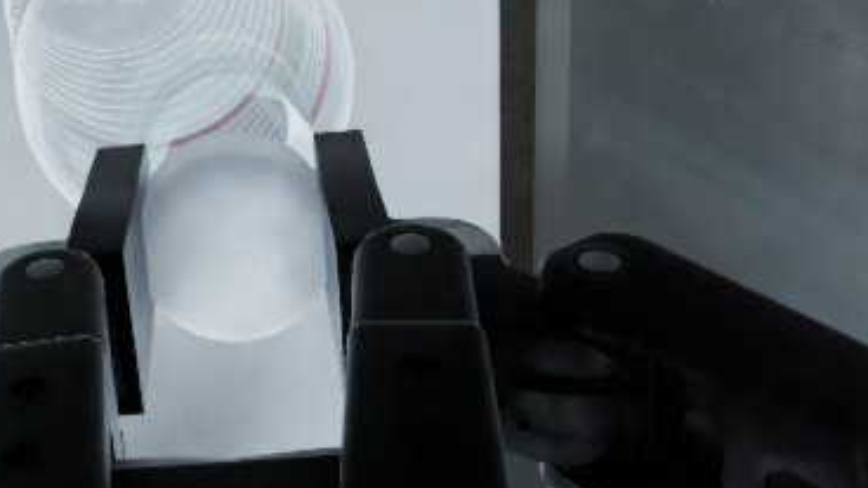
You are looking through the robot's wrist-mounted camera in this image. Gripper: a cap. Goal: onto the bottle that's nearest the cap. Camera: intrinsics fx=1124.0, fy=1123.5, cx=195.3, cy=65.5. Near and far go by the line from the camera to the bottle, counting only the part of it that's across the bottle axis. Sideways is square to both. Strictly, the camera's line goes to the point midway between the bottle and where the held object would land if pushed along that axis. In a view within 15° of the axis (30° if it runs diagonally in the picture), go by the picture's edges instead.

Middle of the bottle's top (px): [226, 145]
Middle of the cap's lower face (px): [234, 223]
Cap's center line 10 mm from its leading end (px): [234, 247]
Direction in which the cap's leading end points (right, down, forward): [0.03, -0.19, 0.98]
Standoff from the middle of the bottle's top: 16 mm
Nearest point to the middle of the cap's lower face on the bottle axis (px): [250, 184]
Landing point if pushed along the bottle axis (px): [211, 181]
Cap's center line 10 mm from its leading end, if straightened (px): [251, 253]
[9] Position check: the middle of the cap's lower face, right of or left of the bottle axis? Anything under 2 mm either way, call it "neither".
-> Left
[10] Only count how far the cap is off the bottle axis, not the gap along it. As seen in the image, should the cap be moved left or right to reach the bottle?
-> Right
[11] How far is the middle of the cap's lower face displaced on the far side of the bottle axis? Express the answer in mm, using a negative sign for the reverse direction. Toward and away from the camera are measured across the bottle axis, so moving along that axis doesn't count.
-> 4
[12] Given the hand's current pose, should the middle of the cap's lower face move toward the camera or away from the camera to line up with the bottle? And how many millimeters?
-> Toward, 4 mm
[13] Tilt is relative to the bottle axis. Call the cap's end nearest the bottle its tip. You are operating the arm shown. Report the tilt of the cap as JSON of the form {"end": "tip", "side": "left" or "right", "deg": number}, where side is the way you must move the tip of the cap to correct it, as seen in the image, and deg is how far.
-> {"end": "tip", "side": "left", "deg": 8.8}
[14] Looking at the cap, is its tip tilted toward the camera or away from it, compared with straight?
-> away
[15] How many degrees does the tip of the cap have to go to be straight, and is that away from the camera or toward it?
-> 10.8°, toward the camera
